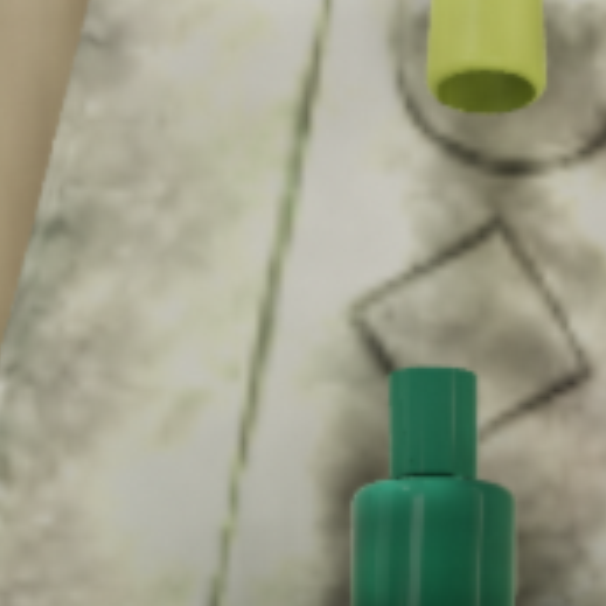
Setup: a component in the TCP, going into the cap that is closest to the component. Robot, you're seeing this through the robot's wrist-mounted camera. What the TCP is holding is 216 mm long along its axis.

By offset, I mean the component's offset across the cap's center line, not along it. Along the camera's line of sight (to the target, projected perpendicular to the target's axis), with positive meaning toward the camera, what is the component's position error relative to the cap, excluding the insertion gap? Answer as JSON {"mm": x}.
{"mm": 1.8}
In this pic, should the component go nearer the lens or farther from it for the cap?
Farther
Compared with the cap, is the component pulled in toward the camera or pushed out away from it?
Pulled in
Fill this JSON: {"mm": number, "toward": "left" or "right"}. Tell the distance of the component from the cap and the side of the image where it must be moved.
{"mm": 5.0, "toward": "right"}
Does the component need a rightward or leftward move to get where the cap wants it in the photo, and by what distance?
Rightward, 5.0 mm
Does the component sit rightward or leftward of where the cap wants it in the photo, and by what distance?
Leftward, 5.0 mm
